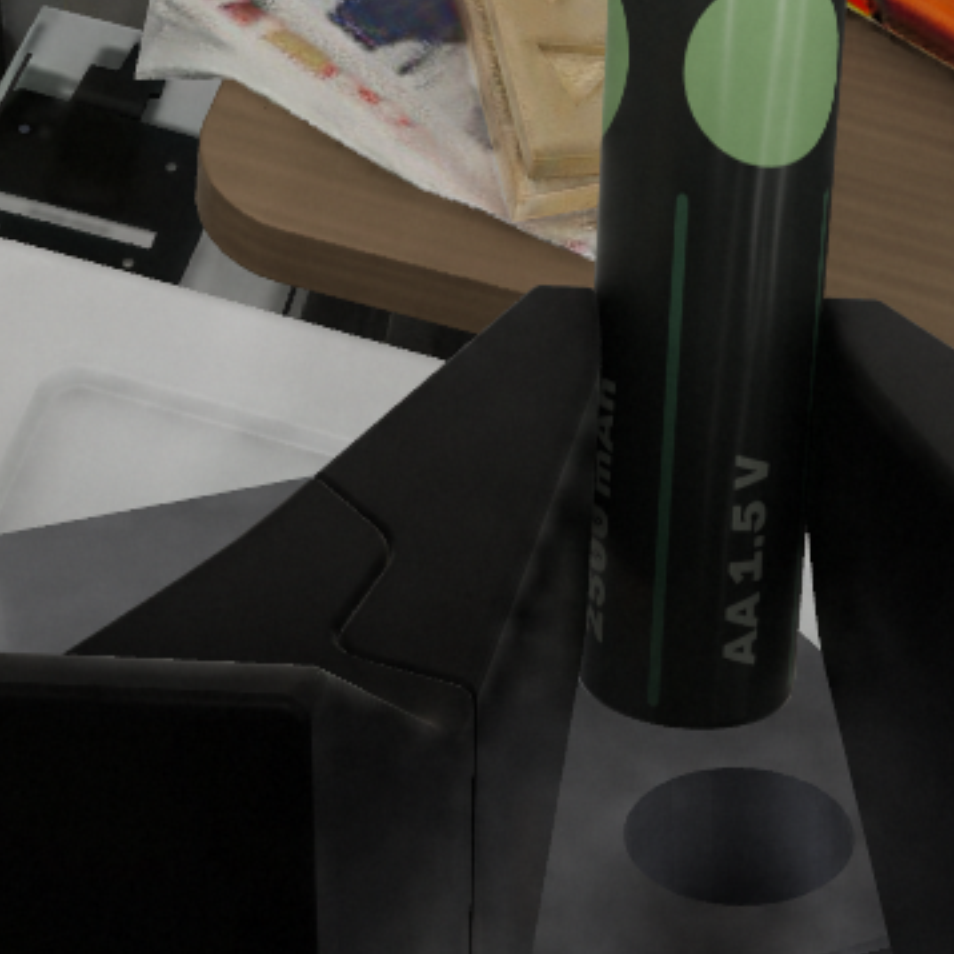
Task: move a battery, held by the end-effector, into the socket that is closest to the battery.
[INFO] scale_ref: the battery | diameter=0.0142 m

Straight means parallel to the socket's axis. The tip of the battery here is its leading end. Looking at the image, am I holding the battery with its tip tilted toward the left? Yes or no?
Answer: Yes

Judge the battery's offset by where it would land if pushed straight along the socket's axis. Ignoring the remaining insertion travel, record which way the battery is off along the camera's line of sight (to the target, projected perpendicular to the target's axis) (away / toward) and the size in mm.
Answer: Away, 1.8 mm

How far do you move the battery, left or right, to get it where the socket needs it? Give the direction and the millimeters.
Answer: 3.2 mm right

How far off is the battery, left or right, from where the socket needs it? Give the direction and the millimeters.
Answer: 3.2 mm left

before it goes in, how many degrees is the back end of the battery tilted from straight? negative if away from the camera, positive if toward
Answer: -4°
